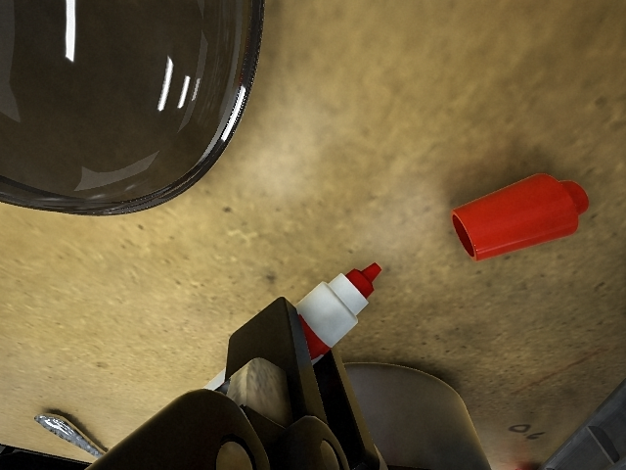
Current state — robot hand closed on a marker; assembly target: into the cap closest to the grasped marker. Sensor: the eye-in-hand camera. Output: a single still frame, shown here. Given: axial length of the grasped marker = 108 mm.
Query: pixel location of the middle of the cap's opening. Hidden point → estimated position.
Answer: (462, 235)

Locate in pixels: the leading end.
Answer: (378, 266)

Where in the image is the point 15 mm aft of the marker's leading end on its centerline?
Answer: (342, 298)

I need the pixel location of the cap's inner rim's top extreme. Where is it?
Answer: (452, 214)

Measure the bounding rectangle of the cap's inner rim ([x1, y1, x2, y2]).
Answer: [452, 214, 474, 256]

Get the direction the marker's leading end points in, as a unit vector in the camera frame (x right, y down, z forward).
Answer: [0.75, -0.66, 0.06]

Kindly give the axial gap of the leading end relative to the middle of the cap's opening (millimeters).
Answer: 26

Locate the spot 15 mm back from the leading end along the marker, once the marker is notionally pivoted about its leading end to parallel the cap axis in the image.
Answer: (335, 281)

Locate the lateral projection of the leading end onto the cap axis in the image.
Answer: (378, 265)

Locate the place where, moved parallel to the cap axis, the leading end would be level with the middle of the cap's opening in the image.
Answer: (464, 235)

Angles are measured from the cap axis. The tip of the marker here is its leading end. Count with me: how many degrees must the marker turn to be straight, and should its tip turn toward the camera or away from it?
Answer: 17 degrees, toward the camera.

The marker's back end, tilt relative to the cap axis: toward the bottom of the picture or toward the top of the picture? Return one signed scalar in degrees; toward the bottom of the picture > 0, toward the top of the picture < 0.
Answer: +22

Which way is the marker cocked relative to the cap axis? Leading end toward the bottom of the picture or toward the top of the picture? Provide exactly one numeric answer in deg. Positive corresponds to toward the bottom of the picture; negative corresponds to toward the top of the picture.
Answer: -22

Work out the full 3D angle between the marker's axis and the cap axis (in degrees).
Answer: 28
